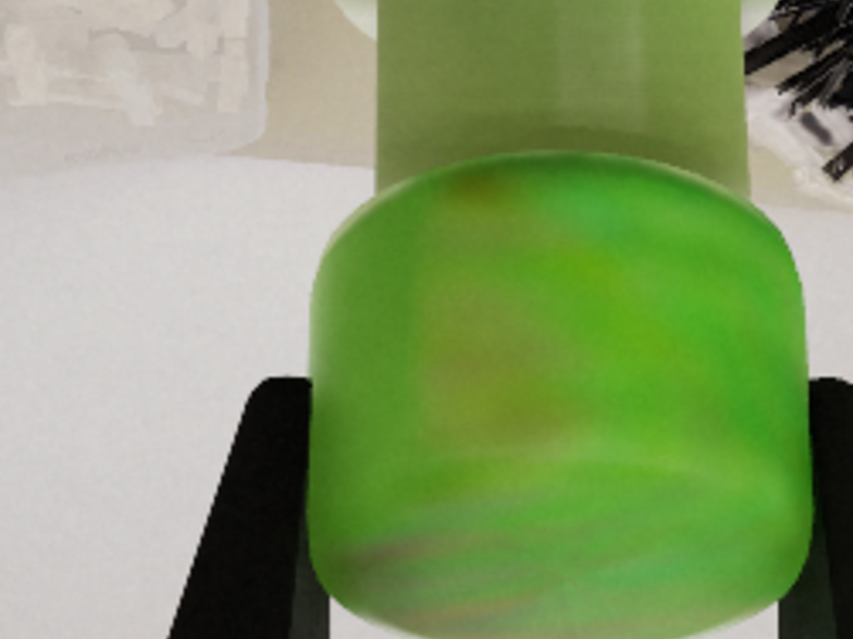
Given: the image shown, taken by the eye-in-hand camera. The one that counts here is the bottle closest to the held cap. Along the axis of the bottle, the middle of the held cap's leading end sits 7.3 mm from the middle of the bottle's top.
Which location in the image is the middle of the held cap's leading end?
x=558, y=289
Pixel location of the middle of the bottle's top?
x=563, y=205
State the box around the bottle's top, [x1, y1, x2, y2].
[374, 122, 751, 276]
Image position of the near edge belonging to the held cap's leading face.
x=557, y=147
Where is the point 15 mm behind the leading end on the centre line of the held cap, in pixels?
x=560, y=508
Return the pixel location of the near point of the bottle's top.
x=563, y=121
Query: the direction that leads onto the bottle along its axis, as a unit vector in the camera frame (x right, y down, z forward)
[-0.03, -0.94, 0.34]
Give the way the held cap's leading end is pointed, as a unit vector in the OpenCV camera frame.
[-0.04, -0.87, 0.49]
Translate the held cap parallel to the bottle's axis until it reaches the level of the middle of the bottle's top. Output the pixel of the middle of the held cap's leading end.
x=557, y=181
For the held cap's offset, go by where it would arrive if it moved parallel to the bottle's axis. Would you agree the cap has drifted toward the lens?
Yes
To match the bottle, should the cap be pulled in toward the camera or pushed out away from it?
Pushed out
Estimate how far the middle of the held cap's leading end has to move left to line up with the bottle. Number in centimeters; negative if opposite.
-0.04
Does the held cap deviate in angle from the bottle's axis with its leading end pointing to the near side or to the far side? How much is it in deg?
Far side, 10°
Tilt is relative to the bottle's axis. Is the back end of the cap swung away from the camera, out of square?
No
